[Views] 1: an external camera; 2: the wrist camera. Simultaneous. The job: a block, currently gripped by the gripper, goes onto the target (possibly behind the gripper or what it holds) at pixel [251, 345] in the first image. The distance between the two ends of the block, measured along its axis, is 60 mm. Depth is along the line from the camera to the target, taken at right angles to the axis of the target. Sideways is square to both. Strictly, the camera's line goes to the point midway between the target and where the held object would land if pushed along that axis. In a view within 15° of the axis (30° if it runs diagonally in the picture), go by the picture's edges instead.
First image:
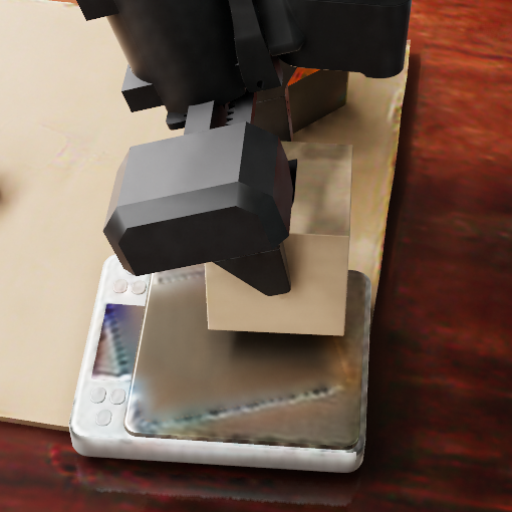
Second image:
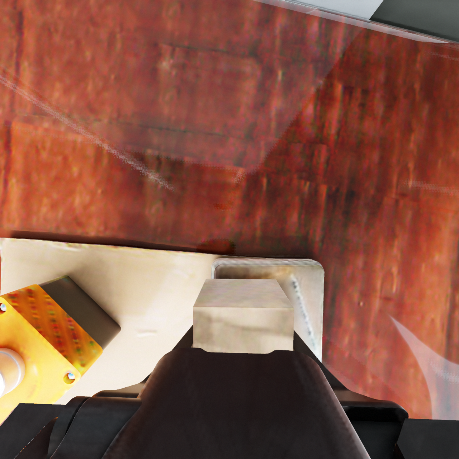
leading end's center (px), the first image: [280, 285]
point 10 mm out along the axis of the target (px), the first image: [251, 331]
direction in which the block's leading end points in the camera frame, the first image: [-0.07, 0.69, 0.72]
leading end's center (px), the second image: [240, 313]
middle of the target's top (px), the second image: [269, 319]
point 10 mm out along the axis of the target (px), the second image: [271, 325]
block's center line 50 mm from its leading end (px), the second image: [242, 346]
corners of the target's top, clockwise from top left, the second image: [214, 264], [325, 265], [322, 373], [212, 375]
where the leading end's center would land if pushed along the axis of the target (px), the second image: [239, 308]
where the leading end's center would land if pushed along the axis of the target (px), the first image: [279, 300]

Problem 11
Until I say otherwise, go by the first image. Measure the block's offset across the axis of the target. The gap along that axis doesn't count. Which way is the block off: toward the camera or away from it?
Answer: Away from the camera, 26.6 mm.

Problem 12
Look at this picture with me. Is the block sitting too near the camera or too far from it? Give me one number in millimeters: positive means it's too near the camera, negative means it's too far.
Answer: -26.6 mm

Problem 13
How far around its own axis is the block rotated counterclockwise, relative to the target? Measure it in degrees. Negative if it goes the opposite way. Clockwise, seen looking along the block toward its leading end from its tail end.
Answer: +1

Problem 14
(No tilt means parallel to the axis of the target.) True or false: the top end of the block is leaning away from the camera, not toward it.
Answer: True

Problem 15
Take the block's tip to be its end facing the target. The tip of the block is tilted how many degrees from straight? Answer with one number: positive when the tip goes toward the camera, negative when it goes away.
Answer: +4°
